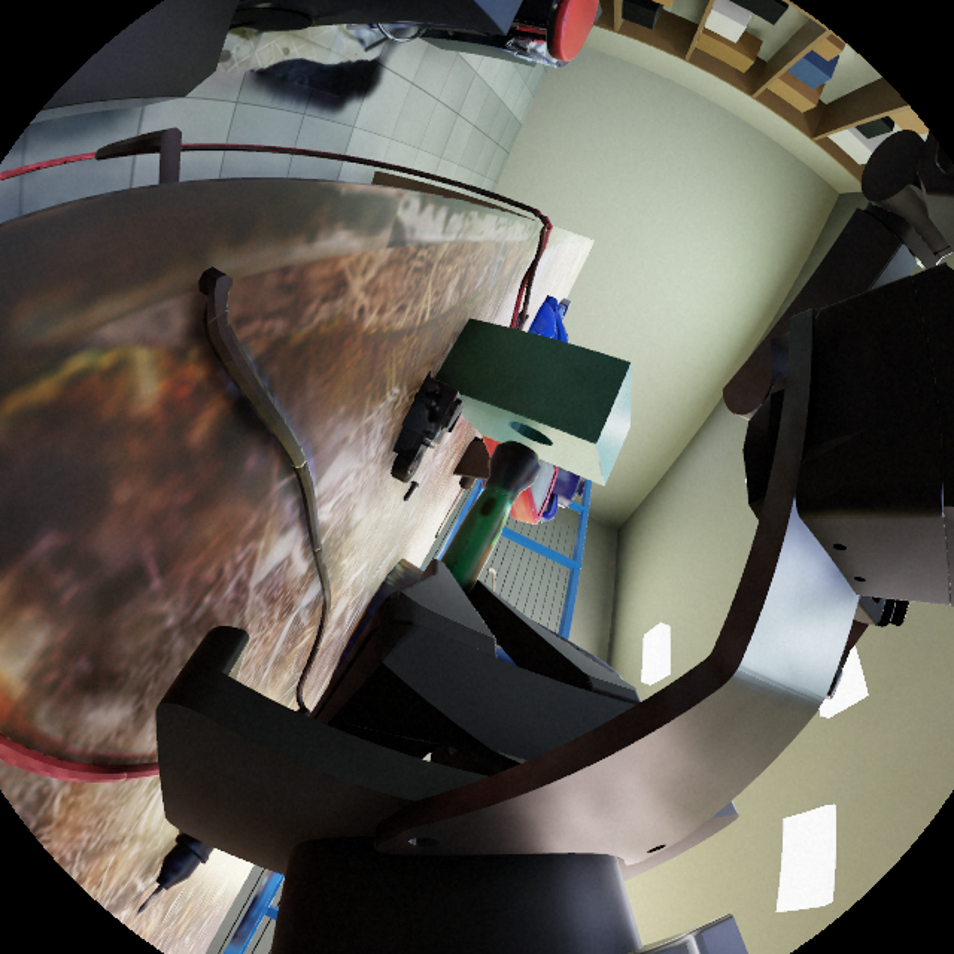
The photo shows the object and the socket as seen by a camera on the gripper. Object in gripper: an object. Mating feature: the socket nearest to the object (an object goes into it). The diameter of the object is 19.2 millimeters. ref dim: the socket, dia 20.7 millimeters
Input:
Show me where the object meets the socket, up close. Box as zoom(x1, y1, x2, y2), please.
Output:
zoom(400, 360, 640, 600)
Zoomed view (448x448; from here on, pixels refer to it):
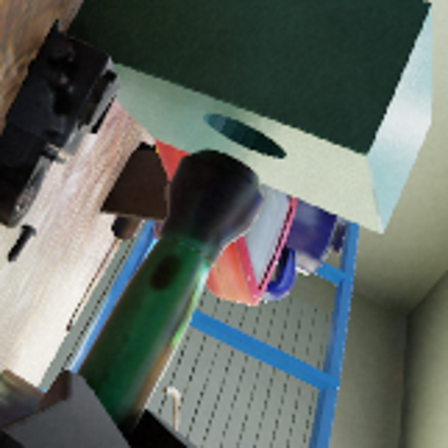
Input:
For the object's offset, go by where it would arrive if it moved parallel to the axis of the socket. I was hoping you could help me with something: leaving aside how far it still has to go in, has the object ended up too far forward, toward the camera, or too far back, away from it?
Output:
forward
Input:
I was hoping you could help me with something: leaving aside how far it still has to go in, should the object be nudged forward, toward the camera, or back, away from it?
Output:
back
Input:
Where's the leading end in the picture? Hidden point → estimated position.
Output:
[230, 166]
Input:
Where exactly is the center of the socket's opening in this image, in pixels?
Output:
[244, 136]
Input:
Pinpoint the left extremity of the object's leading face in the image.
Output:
[196, 148]
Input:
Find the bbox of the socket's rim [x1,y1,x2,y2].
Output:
[202, 112, 286, 158]
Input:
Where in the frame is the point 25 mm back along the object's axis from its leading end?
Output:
[173, 274]
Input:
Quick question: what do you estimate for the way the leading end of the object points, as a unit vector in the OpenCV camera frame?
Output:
[0.47, -0.87, 0.17]
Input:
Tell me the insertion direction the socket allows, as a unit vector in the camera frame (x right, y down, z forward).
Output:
[0.45, -0.89, 0.07]
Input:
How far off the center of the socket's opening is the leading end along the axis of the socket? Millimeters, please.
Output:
10.1 mm
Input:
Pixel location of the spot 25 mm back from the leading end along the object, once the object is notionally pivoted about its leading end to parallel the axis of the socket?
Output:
[175, 276]
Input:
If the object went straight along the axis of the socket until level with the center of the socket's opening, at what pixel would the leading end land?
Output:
[251, 123]
